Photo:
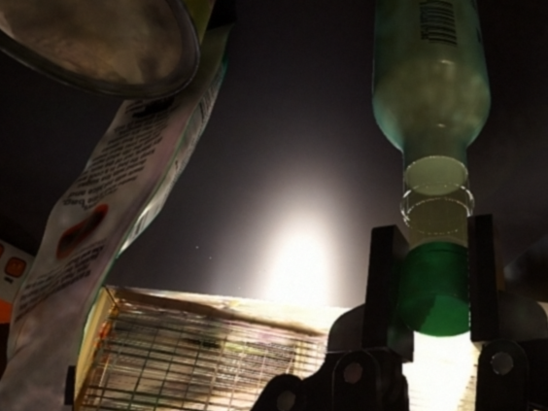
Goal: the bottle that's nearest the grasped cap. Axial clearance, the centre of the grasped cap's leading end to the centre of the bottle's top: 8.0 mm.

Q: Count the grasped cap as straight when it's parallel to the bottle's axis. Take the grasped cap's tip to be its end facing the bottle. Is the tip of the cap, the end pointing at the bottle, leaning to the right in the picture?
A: Yes
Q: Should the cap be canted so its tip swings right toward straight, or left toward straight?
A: Left
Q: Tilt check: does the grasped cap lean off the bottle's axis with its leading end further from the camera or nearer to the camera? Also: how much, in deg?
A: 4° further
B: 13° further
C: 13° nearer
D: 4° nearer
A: B
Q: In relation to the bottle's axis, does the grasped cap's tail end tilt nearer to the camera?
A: yes
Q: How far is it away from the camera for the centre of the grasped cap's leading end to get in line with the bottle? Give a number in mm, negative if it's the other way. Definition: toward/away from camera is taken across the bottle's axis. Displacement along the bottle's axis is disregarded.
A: 4
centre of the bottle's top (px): [440, 250]
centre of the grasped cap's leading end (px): [442, 267]
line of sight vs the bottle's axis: 62°
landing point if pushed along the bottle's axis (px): [441, 245]
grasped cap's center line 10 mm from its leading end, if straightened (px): [444, 296]
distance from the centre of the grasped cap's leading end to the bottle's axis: 4 mm
